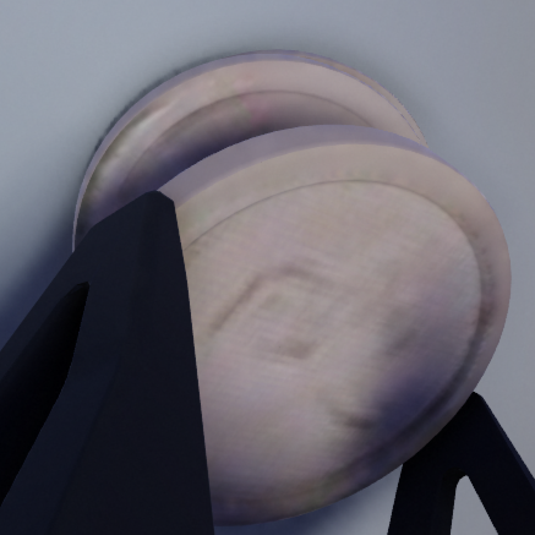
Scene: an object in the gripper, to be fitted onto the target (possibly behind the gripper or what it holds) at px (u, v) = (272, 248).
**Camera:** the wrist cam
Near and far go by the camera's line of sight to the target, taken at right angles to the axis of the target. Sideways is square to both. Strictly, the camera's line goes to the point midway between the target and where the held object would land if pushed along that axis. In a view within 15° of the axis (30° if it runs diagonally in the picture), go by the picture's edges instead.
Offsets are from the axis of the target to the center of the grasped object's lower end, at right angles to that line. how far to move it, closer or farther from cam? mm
closer, 3.9 mm
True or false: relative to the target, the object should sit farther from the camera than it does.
False
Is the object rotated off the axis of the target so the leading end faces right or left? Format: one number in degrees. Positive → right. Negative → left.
-1
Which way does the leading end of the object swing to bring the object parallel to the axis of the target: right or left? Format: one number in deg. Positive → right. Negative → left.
1
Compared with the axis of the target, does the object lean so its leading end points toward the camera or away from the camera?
Toward
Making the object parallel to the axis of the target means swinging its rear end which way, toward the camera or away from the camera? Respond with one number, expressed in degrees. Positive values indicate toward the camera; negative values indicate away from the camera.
9
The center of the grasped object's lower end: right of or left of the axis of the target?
Left
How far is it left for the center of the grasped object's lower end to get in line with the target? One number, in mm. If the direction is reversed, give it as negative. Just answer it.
-3.3
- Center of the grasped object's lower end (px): [299, 330]
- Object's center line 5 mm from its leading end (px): [309, 347]
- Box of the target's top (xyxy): [74, 59, 439, 405]
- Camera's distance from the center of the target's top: 14.2 cm
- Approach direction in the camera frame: [-0.31, -0.35, 0.88]
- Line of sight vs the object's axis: 43°
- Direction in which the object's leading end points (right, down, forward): [-0.38, -0.46, 0.80]
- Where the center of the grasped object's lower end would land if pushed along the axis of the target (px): [266, 270]
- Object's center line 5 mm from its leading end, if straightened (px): [307, 344]
